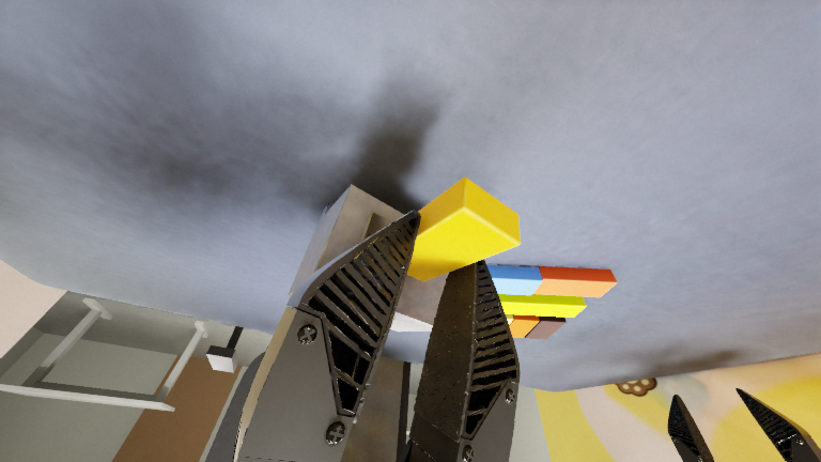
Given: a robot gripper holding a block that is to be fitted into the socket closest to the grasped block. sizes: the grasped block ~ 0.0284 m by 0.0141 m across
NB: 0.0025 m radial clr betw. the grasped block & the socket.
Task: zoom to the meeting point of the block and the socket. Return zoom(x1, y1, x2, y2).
zoom(290, 120, 530, 360)
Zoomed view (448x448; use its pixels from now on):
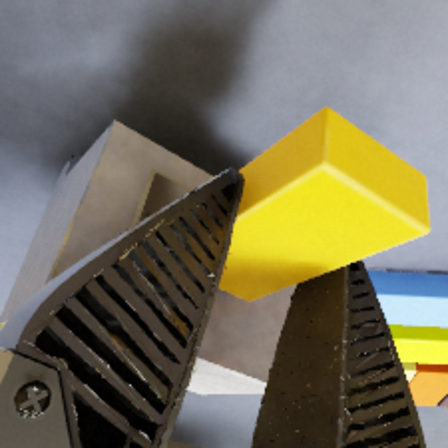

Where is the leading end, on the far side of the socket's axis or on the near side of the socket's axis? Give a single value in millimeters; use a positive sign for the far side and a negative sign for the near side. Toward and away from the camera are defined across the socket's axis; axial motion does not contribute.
-9.0

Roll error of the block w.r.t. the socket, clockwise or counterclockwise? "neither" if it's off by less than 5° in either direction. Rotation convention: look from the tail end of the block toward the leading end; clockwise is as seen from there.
neither

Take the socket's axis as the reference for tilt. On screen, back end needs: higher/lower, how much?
Lower, 4°

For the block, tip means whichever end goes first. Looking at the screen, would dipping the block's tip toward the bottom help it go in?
No

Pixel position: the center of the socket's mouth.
(193, 222)

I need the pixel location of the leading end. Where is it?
(212, 261)

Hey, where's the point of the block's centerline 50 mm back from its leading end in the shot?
(350, 186)

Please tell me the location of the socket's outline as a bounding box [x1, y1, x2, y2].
[136, 171, 242, 271]

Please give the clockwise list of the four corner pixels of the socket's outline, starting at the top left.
(155, 171), (242, 219), (230, 271), (136, 226)

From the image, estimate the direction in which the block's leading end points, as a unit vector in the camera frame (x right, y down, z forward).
[-0.56, 0.38, 0.74]

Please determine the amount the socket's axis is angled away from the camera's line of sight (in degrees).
36°

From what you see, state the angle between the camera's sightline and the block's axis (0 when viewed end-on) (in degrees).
38°

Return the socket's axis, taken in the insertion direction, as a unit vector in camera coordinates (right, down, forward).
[-0.57, 0.31, 0.76]

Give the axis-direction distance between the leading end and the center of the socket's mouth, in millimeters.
12.5 mm

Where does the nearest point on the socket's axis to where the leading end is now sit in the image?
(216, 210)

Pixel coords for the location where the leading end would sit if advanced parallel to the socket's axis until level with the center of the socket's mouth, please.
(188, 270)

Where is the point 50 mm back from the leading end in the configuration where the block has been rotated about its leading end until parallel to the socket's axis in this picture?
(354, 203)
